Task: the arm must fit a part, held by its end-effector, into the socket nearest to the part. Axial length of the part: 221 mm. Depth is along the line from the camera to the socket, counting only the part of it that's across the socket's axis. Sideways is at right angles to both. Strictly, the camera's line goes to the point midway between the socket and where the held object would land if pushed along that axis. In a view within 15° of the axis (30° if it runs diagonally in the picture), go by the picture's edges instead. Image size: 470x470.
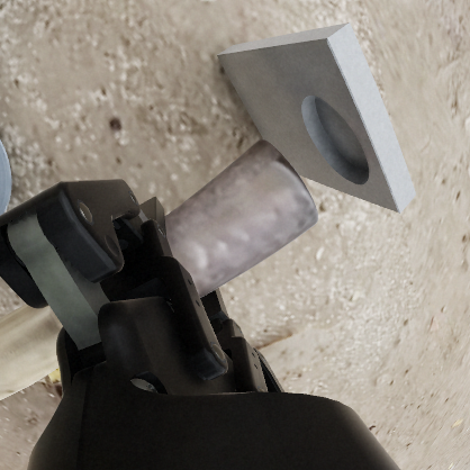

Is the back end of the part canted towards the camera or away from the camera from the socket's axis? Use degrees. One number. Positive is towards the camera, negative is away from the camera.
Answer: 0
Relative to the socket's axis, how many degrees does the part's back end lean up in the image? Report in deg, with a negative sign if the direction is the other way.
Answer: +2
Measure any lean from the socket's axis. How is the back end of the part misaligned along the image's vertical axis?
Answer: Tilted up
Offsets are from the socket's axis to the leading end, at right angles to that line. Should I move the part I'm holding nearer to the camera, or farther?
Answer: I should move it nearer.
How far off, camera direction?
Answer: 14.4 mm too far from the camera.
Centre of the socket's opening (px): (334, 142)
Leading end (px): (288, 182)
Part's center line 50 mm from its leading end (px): (210, 240)
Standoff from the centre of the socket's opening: 28.2 mm
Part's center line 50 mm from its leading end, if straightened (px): (212, 242)
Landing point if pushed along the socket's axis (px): (325, 150)
